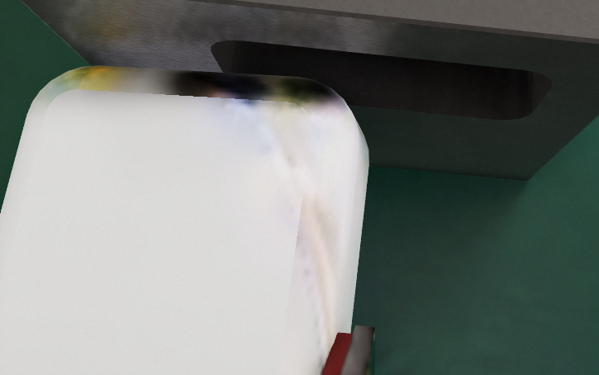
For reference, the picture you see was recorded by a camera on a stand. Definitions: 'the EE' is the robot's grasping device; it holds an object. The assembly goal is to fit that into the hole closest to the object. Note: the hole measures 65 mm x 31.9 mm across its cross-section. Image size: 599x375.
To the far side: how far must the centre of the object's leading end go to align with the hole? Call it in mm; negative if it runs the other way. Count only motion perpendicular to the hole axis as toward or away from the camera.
-9.9

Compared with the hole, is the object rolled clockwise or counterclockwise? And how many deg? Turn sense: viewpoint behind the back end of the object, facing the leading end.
counterclockwise, 7.8 degrees

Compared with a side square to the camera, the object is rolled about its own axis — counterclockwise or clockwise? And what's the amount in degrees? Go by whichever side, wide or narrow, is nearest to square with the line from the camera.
counterclockwise, 22.5 degrees

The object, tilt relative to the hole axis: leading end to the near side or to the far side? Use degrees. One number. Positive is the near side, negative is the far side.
-0.3

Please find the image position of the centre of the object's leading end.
[217, 88]

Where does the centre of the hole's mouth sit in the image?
[382, 84]

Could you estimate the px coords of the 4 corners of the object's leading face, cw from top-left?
[66, 58], [327, 73], [349, 113], [126, 100]

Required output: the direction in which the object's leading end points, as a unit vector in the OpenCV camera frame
[0.08, -0.95, 0.30]

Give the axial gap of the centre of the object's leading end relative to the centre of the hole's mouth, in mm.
2.6 mm

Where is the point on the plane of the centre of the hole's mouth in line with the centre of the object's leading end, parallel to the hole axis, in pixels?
[219, 76]
